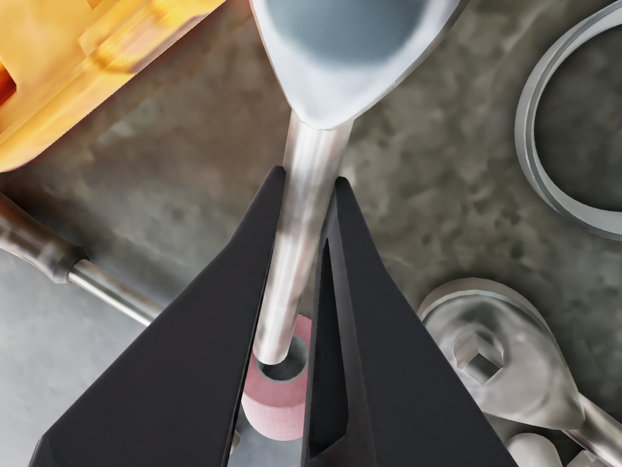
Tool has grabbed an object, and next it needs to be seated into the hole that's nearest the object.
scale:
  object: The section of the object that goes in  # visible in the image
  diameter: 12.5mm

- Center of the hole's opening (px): (282, 356)
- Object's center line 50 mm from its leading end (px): (291, 257)
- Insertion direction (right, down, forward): [-0.01, 0.63, 0.77]
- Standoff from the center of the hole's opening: 3.8 mm
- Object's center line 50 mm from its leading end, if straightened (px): (259, 272)
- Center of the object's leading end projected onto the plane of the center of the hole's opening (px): (270, 355)
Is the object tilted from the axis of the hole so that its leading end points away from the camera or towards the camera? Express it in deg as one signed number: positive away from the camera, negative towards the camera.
-5
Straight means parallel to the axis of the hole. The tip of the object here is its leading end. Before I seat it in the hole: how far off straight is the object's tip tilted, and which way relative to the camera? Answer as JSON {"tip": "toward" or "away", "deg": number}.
{"tip": "toward", "deg": 5}
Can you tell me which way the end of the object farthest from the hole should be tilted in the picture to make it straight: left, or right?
Left
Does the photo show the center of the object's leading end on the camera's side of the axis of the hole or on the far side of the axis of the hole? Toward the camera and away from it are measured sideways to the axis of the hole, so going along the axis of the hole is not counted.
Far side
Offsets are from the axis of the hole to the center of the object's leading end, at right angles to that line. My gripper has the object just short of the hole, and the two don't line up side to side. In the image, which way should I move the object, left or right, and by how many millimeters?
Right, 4.1 mm
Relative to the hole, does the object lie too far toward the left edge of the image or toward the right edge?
It lies too far toward the left edge.
